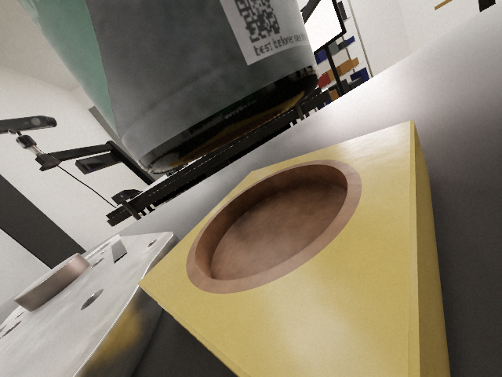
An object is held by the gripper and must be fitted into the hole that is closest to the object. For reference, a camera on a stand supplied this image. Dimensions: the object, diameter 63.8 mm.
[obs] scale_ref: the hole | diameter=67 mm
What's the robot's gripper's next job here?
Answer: Swing the object's back end 4 degrees left, pivoting on its bottom. Shift the object 5.8 mm left and 1.2 mm away from the camera. Then slide it straight in.
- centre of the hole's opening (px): (262, 208)
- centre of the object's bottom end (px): (233, 133)
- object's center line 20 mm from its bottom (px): (204, 76)
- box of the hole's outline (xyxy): [194, 164, 347, 280]
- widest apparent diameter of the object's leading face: 184 px
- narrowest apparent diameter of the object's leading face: 11 px
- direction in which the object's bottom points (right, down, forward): [0.45, 0.83, 0.34]
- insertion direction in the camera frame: [0.51, 0.80, 0.31]
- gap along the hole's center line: 31.8 mm
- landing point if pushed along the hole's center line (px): (275, 202)
